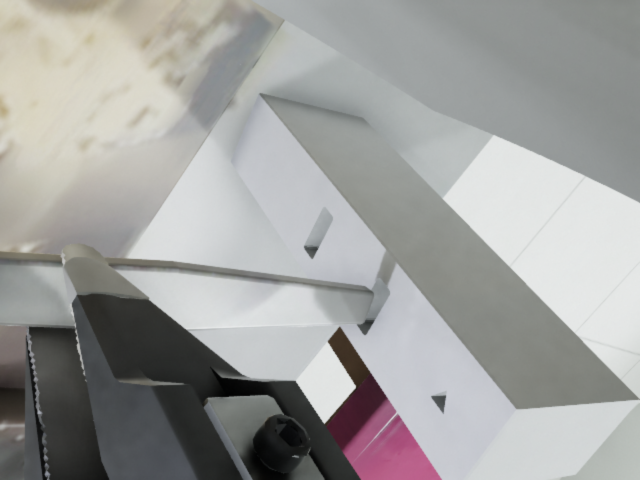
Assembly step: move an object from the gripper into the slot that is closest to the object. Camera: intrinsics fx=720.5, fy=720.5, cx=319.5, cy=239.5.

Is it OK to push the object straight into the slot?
No. Twist the object 15° clockwise, as seen from its rear end. Then slide it straight in.
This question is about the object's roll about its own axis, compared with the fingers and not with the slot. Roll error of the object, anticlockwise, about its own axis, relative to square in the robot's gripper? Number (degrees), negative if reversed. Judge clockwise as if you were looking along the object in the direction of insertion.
+17
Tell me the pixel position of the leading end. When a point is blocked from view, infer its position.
[366, 305]
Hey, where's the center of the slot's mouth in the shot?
[372, 306]
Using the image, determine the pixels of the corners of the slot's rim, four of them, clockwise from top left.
[378, 276], [391, 292], [365, 336], [353, 320]
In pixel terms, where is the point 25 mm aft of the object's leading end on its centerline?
[248, 299]
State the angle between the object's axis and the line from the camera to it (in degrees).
50
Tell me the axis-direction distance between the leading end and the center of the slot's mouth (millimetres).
2
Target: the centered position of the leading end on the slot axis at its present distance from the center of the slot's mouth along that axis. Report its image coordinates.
[365, 306]
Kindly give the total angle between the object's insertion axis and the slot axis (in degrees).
0
